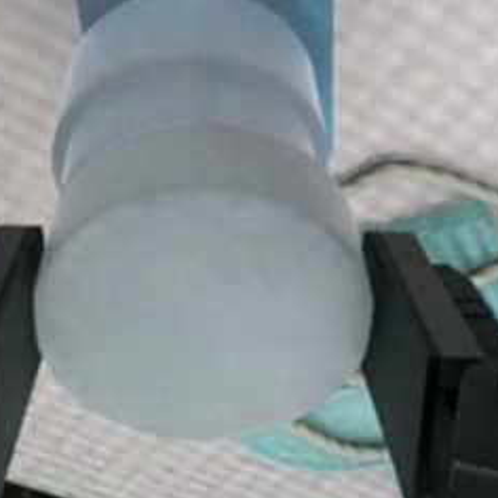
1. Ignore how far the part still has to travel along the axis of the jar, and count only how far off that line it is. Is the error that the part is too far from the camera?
Yes

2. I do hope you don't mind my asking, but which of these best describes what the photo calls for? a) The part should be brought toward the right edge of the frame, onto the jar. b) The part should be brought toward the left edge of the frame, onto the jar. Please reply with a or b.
b

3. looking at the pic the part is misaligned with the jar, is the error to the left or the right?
to the right

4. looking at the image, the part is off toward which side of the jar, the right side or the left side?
the right side

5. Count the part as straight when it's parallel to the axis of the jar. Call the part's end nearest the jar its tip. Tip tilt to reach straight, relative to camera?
5° toward the camera.

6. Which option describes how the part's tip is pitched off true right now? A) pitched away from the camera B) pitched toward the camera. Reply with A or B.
A

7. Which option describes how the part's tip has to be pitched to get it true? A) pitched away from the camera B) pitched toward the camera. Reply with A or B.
B
